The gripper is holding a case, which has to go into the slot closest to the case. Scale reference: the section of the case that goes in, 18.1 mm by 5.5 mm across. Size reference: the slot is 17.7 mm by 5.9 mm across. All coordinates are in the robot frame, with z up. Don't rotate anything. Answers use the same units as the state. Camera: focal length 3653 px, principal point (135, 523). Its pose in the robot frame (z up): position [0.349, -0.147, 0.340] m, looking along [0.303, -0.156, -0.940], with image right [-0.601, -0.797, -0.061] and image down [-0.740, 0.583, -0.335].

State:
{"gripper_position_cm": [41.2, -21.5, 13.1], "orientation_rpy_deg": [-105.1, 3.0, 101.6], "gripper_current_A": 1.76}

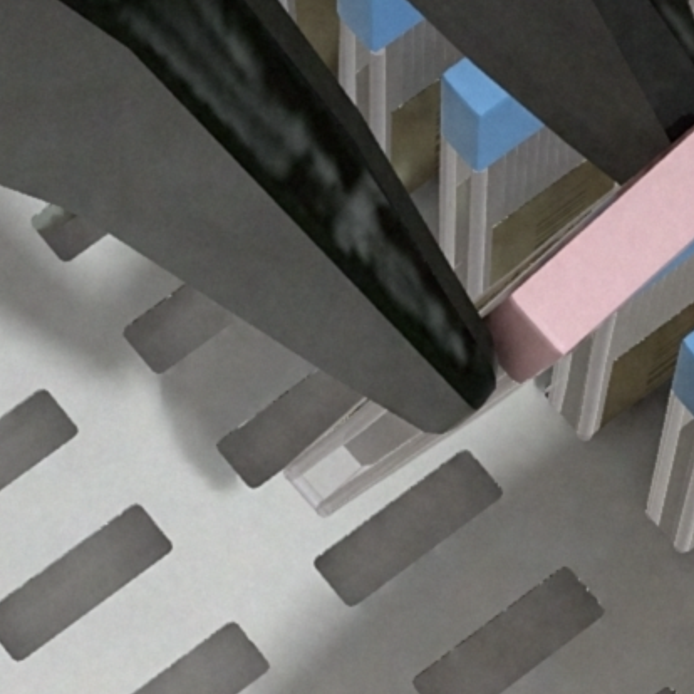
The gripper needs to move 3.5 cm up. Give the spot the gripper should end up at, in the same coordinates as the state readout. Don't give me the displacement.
[41.2, -21.5, 16.6]
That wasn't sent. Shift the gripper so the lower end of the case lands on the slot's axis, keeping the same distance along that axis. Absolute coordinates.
[41.2, -21.8, 13.1]
